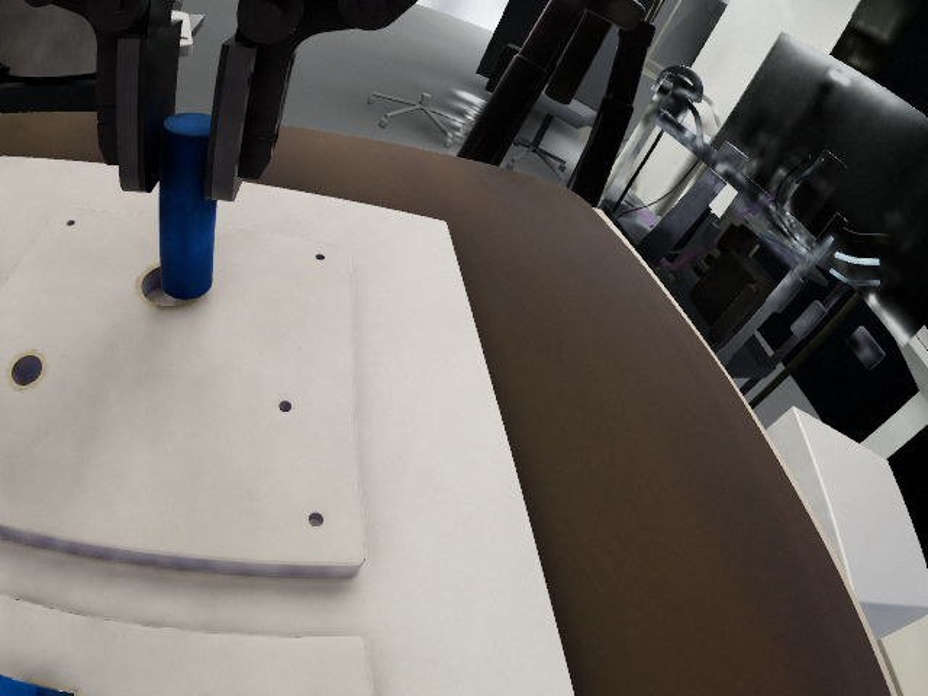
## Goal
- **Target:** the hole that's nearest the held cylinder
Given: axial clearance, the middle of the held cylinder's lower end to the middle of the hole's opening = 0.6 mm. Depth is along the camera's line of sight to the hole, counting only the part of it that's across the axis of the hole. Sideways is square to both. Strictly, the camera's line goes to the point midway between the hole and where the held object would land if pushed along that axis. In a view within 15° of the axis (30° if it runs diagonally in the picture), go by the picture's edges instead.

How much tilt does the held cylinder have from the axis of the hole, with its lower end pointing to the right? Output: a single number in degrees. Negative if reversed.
1

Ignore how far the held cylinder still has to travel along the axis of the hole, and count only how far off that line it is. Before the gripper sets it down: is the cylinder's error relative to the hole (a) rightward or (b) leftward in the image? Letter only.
a

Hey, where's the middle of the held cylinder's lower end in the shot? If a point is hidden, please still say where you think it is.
[186, 282]

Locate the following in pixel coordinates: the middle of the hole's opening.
[170, 283]

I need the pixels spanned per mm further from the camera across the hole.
2.3

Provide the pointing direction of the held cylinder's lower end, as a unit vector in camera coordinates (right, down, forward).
[-0.36, 0.67, 0.65]

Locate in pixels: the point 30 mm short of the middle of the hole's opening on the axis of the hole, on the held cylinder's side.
[170, 194]

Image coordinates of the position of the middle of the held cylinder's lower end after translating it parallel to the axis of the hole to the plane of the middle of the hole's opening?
[186, 284]

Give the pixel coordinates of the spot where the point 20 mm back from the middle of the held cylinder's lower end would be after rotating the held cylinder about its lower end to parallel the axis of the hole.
[187, 225]

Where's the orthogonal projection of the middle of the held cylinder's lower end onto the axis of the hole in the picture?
[170, 282]

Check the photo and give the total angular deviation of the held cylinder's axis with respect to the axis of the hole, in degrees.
1
